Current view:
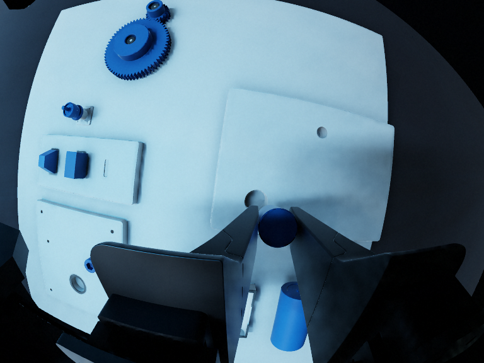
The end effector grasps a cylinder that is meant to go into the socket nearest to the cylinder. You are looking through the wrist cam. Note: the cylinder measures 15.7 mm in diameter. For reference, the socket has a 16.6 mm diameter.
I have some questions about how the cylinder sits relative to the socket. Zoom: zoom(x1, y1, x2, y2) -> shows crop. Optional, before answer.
zoom(220, 160, 330, 270)
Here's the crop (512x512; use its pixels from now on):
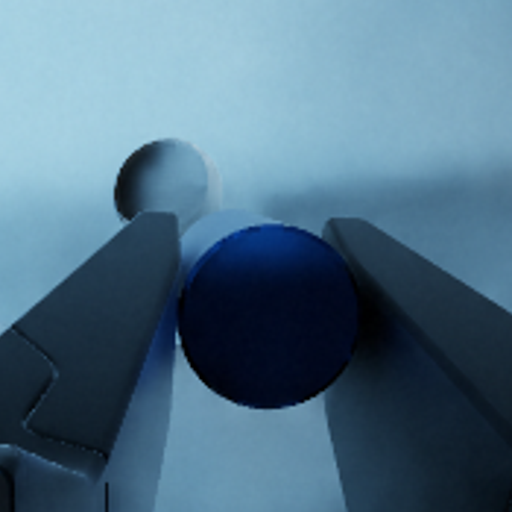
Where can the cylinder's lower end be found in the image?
(232, 269)
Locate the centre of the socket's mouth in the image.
(168, 193)
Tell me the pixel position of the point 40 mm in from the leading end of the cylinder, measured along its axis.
(261, 305)
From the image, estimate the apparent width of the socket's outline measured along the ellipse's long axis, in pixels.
108 px
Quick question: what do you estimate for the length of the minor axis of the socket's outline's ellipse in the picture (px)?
105 px
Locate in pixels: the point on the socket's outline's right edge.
(222, 192)
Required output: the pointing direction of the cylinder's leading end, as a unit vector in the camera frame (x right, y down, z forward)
[0.06, 0.08, 1.00]
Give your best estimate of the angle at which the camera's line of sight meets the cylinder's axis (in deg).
6.2°
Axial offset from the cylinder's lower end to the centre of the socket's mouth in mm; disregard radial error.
Hard to tell when looking along the axis: roughly 23 to 40 mm. A side view would help.
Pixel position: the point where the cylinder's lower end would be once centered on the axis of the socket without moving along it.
(194, 224)
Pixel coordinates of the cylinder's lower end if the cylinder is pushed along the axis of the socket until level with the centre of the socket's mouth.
(200, 231)
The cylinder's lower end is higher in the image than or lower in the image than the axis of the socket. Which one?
lower
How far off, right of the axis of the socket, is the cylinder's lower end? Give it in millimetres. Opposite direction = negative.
+5.1
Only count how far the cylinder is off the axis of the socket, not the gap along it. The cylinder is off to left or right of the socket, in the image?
Right
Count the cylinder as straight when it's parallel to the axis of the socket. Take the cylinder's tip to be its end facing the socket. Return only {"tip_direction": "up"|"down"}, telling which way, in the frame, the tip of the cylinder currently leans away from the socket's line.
{"tip_direction": "down"}
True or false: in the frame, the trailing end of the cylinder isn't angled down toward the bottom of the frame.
True
